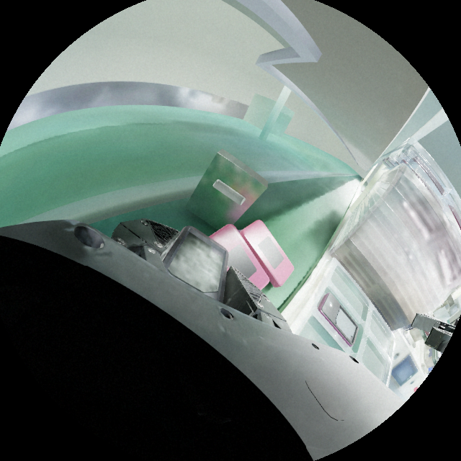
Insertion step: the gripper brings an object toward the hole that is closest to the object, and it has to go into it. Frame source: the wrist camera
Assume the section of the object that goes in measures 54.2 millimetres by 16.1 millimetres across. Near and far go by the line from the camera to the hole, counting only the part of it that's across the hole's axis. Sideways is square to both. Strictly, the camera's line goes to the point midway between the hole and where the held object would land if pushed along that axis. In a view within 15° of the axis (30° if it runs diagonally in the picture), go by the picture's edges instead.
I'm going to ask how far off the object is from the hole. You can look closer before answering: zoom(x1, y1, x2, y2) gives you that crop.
zoom(120, 140, 310, 330)
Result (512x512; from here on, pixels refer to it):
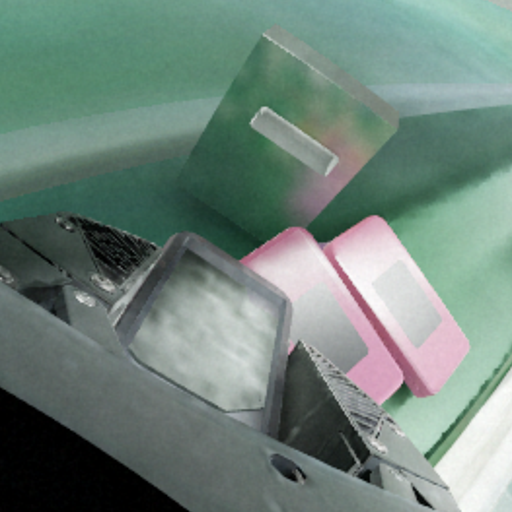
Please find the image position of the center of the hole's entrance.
[294, 141]
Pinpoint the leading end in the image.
[230, 274]
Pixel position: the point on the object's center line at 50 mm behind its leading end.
[199, 357]
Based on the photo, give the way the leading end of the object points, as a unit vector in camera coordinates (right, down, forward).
[0.06, -0.44, 0.90]
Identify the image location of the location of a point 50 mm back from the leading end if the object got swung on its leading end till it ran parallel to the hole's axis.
[179, 378]
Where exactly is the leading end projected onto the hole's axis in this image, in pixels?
[224, 274]
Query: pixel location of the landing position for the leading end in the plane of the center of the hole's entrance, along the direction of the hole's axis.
[299, 140]
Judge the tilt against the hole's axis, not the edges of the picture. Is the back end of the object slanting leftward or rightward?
It slants rightward.
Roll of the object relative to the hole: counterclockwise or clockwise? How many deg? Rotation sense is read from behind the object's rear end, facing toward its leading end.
clockwise, 1°
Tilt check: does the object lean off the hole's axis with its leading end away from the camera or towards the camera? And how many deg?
away, 17°
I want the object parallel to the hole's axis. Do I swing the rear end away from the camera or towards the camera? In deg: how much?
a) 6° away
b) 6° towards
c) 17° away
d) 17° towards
c
